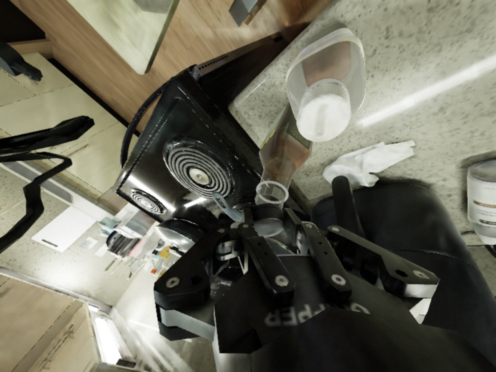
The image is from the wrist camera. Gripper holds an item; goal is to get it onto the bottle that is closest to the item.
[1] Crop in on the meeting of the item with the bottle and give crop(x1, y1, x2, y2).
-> crop(210, 160, 310, 260)
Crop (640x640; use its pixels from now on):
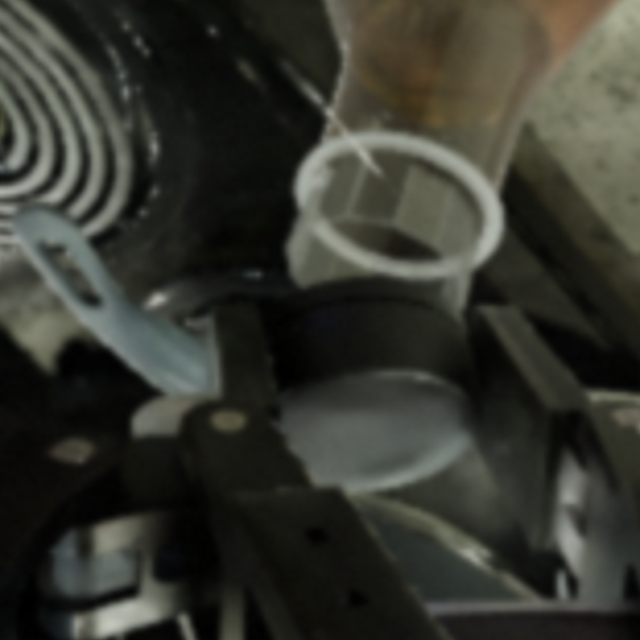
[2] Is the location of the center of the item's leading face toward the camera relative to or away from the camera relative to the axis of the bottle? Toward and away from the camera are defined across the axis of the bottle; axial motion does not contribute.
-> Away
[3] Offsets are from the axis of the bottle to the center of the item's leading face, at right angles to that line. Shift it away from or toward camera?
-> Toward
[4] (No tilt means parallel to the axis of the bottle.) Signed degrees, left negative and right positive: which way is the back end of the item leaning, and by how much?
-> +21.0°
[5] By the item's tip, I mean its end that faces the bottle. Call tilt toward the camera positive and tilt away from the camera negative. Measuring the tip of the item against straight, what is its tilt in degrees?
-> -5.6°
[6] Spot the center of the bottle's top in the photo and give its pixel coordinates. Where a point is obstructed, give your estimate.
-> (374, 277)
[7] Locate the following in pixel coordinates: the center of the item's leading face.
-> (352, 344)
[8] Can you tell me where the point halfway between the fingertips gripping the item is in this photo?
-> (357, 358)
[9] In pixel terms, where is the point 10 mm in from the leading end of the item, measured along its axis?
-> (360, 394)
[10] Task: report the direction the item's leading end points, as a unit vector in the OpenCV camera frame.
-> [-0.05, -0.70, 0.71]
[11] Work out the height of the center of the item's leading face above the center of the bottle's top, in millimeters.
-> 13.1 mm
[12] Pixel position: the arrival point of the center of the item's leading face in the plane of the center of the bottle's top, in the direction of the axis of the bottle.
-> (371, 284)
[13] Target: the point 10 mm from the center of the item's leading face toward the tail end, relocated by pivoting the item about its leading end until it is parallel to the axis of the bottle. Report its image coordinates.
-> (337, 393)
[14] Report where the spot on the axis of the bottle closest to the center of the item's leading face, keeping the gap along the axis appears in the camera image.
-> (355, 337)
